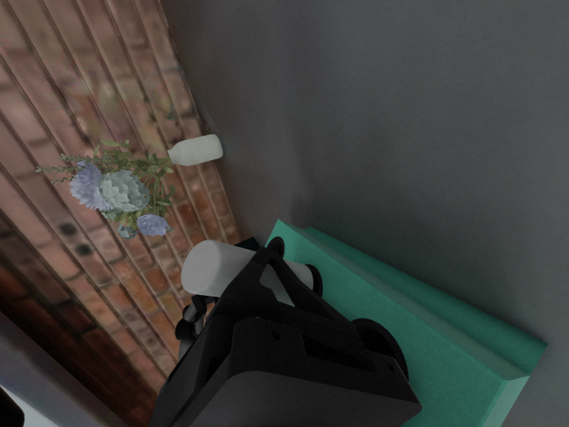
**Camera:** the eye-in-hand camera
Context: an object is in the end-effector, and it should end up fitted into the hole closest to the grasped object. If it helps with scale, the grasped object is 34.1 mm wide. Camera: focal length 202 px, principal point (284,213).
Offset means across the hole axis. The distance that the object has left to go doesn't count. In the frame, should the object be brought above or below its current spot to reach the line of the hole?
Below

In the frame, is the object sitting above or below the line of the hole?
Above
